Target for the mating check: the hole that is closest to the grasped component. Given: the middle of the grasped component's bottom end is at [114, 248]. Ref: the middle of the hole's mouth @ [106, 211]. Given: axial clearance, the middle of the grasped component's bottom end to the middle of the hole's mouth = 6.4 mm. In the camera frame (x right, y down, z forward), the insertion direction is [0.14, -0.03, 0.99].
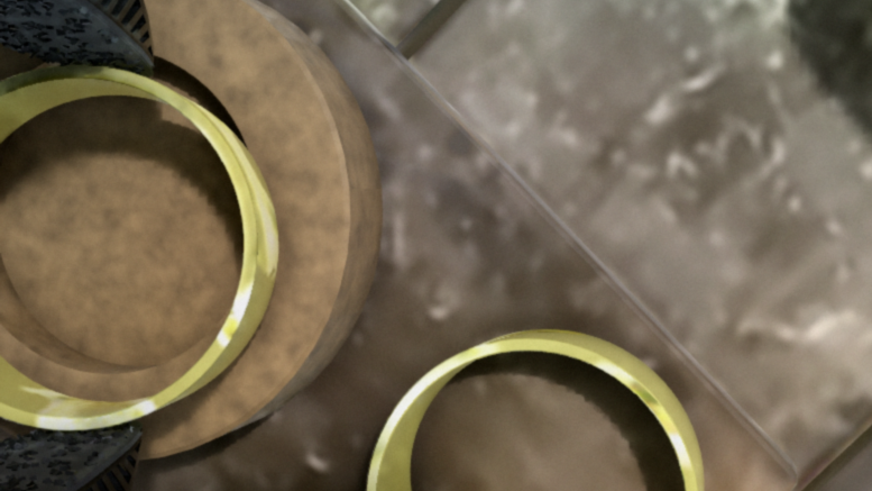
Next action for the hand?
Tilt the grasped component's back end 2 deg toward the bottom of the picture and 13 deg to the far side, pivoting on its leading end. Shift the grasped component 5.9 mm toward the top of the picture and 4.6 mm to the far side. Then guide it straight in.
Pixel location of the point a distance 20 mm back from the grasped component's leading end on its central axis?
[75, 246]
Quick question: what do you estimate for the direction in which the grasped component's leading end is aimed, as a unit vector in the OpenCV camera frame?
[-0.07, 0.02, 1.00]
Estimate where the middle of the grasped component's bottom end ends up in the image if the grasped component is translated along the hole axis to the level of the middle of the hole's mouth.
[134, 246]
